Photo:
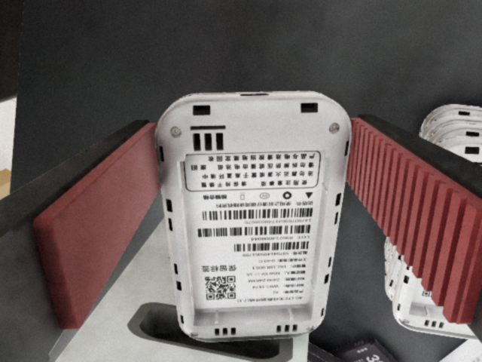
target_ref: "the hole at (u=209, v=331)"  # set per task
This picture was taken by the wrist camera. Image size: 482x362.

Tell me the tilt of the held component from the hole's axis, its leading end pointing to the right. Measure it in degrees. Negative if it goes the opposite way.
1
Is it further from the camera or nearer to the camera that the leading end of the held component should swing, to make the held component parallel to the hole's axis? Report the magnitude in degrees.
1° nearer
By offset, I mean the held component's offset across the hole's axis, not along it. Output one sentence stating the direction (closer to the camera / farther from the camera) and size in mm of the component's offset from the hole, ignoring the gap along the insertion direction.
The component is 3.6 mm closer to the camera.
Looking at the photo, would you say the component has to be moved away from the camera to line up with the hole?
Yes
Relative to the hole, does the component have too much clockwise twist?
No.
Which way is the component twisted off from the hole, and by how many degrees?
Counterclockwise, 16°
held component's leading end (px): (251, 332)
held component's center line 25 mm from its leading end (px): (251, 292)
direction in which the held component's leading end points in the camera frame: [0.01, 0.88, 0.48]
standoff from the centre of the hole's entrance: 2.9 mm
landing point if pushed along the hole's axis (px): (251, 336)
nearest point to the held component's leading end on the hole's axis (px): (209, 326)
